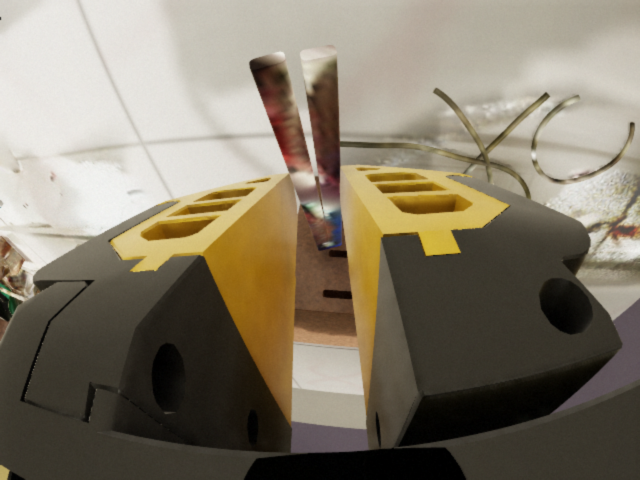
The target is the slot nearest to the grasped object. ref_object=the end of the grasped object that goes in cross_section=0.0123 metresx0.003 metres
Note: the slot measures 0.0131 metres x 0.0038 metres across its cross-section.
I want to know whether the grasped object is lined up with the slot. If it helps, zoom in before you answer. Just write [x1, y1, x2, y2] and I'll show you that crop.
[290, 140, 430, 280]
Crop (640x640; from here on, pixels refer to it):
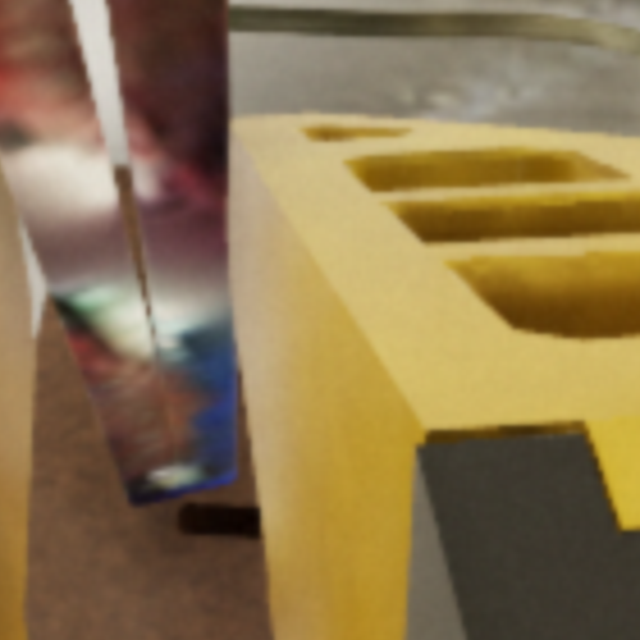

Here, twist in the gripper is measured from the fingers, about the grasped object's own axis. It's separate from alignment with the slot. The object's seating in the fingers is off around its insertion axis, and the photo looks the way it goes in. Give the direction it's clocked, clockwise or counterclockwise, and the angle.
counterclockwise, 9.5°

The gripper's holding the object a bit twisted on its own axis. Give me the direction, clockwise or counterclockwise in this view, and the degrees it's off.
Counterclockwise, 9.5°

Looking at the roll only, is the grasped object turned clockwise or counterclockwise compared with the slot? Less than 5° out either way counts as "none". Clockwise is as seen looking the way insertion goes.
Counterclockwise

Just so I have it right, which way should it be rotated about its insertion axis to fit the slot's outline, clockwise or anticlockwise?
Clockwise

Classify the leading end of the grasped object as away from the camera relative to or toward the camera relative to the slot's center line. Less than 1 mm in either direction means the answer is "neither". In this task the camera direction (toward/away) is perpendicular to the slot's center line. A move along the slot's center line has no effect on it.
Away

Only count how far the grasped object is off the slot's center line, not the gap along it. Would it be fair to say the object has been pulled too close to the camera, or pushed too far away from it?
pushed

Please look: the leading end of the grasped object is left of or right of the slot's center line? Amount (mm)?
Left, 6 mm

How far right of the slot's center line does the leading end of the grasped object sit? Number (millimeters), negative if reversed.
-6

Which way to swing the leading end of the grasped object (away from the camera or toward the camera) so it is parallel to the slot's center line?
Toward

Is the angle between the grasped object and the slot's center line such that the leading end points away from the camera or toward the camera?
Away
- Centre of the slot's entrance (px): (242,521)
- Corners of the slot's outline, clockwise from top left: (179,502), (309,509), (306,541), (174,533)
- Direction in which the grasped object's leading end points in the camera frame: [0.08, 0.31, 0.95]
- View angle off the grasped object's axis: 17.4°
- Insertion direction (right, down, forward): [0.09, 0.61, 0.79]
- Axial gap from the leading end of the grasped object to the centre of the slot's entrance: 5 mm
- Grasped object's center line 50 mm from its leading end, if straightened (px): (131,75)
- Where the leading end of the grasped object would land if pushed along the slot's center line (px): (184,509)
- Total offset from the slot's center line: 6 mm
